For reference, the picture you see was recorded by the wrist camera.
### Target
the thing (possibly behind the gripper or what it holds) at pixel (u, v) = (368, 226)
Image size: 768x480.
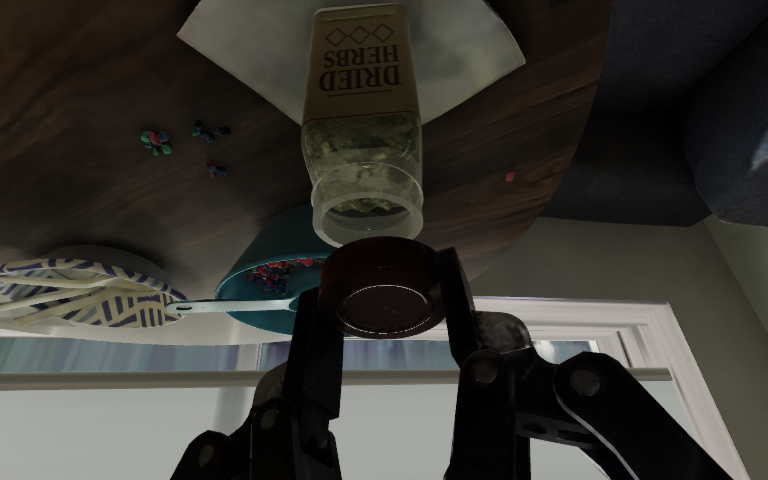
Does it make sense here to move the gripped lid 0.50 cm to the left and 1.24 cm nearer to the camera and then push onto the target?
Not yet. Tilt the gripped lid's rear end 12 deg further from the camera, pivoting on its leading end. Then make that move, and push it straight on.
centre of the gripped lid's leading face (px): (384, 278)
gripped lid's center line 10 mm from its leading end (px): (384, 303)
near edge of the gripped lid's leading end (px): (383, 235)
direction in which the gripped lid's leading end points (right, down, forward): [-0.03, -0.74, 0.68]
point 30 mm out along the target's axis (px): (369, 309)
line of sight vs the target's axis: 57 deg
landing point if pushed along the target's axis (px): (382, 243)
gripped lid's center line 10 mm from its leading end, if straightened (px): (385, 305)
